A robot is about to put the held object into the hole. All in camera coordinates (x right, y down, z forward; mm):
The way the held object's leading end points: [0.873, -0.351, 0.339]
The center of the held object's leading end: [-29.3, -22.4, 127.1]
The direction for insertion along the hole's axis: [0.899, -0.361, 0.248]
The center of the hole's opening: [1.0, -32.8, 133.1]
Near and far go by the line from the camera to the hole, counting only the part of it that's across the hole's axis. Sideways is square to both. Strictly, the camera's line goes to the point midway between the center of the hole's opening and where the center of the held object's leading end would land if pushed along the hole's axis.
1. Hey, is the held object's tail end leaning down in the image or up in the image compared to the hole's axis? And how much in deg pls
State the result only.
1.3° up

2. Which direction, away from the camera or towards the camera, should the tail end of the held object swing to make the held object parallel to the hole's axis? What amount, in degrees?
5.3° away

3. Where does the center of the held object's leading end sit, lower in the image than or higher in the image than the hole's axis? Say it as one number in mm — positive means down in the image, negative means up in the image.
-1.0

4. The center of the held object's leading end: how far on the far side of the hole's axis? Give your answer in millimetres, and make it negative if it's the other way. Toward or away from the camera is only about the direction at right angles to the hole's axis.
2.4
